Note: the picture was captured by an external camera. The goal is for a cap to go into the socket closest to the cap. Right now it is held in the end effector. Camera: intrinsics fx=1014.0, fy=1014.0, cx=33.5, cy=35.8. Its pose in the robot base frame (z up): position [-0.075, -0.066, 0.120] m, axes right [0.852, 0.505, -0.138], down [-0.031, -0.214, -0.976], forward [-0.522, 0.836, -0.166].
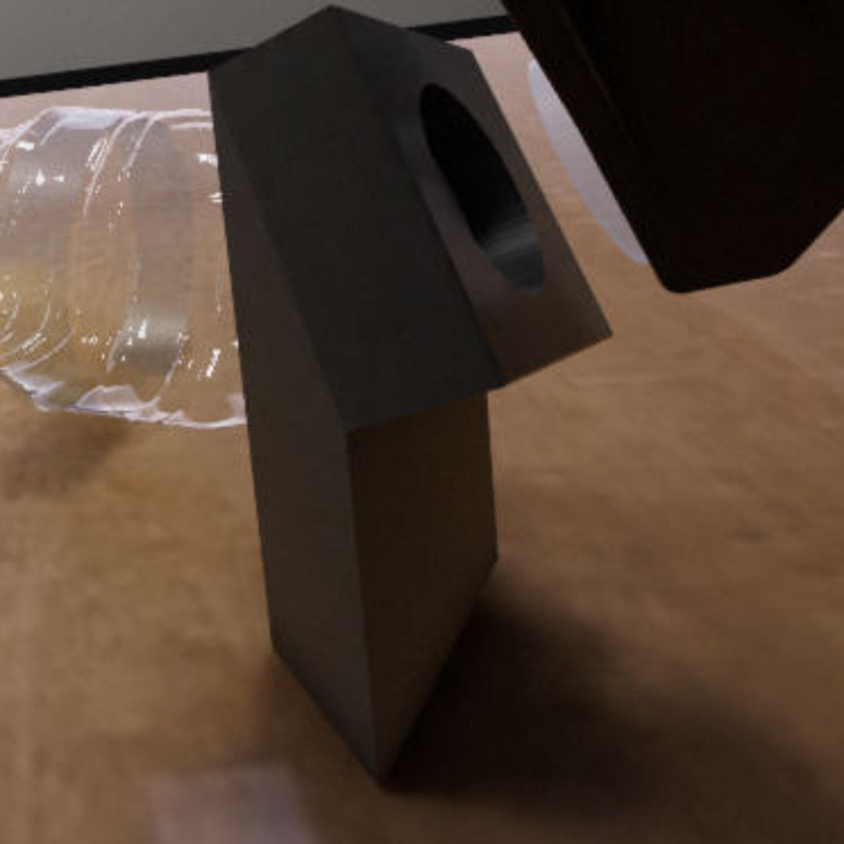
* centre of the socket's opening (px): (482, 184)
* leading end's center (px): (588, 158)
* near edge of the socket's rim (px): (449, 197)
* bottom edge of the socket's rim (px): (538, 293)
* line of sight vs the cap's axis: 79°
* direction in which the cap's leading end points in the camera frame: [-0.70, 0.46, 0.55]
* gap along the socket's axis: 12.8 mm
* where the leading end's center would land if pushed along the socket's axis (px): (493, 196)
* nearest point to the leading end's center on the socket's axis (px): (578, 146)
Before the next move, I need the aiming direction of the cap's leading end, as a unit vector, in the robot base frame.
[-0.90, 0.01, -0.45]
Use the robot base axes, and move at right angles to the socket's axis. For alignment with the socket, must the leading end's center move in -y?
yes
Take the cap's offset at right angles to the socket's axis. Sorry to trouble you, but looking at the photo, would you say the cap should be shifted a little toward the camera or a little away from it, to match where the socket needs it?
toward
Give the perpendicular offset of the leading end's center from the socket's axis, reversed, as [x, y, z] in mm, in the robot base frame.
[-1.0, -1.3, 2.0]
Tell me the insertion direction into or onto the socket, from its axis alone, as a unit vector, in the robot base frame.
[-0.90, 0.00, -0.44]
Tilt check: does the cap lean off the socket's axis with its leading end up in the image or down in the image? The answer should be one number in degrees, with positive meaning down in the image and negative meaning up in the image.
0
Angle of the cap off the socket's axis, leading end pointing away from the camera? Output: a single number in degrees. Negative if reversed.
0
